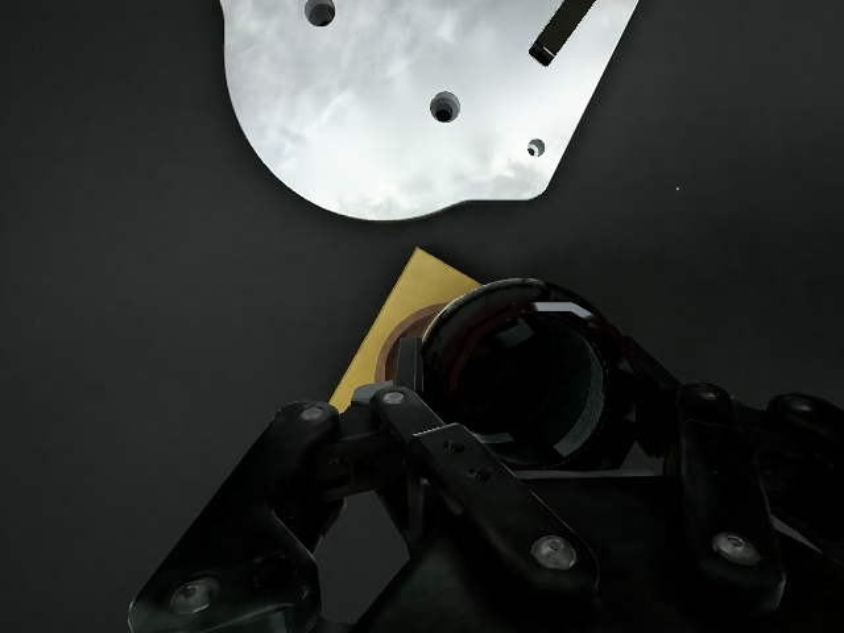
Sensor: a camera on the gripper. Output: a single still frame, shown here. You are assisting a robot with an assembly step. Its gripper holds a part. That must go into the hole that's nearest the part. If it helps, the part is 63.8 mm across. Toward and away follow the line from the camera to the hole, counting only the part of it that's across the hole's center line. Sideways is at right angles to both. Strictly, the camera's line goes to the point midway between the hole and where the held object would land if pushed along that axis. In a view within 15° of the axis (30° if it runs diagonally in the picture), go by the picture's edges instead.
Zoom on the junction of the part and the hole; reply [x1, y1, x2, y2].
[260, 173, 720, 633]
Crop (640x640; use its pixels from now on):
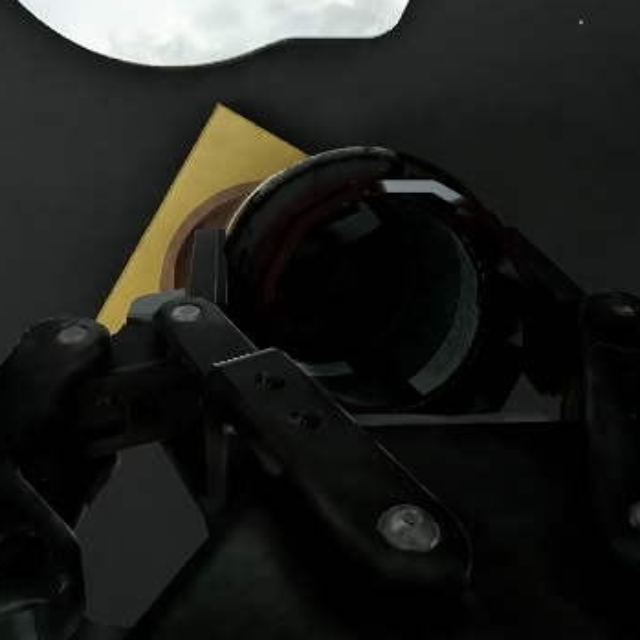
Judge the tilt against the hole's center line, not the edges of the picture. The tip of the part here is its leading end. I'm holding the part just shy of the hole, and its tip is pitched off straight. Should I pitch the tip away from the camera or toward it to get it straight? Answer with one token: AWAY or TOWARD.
TOWARD
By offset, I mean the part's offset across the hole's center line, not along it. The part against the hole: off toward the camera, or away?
toward the camera
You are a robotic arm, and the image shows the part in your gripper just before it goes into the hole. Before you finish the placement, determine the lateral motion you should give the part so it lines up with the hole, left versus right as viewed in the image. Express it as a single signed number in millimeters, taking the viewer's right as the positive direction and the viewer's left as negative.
-16.8 mm
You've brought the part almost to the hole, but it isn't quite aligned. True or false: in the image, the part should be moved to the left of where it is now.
True
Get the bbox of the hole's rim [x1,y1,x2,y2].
[171, 191, 365, 380]
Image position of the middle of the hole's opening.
(268, 287)
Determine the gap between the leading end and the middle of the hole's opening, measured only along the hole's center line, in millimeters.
4.7 mm
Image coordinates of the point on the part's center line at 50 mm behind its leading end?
(336, 277)
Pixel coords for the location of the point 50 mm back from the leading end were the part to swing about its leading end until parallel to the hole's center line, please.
(337, 304)
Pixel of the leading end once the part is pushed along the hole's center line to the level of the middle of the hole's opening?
(309, 259)
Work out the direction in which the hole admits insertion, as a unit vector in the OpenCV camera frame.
[-0.02, -0.14, 0.99]
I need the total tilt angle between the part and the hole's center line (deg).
8 degrees
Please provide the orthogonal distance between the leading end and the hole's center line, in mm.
17.2 mm
